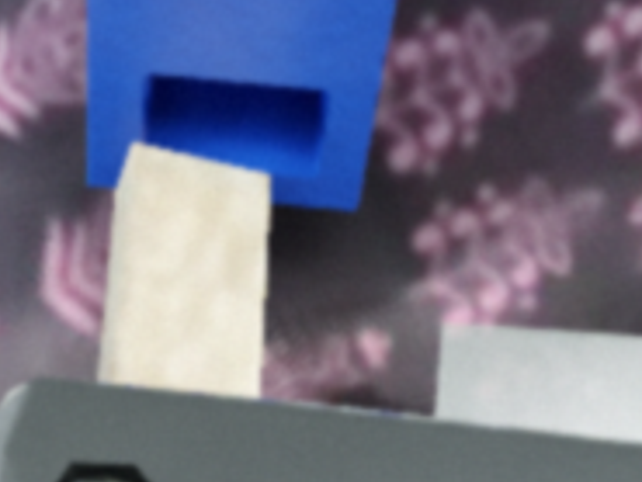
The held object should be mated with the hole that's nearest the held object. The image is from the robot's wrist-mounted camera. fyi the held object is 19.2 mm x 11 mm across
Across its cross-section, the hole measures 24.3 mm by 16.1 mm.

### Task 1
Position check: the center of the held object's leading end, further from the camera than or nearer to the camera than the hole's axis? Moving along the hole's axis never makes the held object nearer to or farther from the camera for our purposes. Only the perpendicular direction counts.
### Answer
further
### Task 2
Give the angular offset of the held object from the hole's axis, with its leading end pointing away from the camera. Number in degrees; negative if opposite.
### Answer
+1
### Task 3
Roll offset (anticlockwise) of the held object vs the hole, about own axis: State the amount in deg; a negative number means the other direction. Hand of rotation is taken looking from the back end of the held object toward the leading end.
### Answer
-12
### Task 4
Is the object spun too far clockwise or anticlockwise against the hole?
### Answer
clockwise
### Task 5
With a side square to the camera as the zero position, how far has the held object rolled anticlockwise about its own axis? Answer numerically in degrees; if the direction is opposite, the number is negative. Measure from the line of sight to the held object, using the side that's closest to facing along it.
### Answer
-12
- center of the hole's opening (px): [233, 127]
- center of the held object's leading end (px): [192, 183]
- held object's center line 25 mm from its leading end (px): [181, 331]
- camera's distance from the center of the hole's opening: 26.9 cm
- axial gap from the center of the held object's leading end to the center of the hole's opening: 2.9 mm
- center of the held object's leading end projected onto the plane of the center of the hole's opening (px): [194, 167]
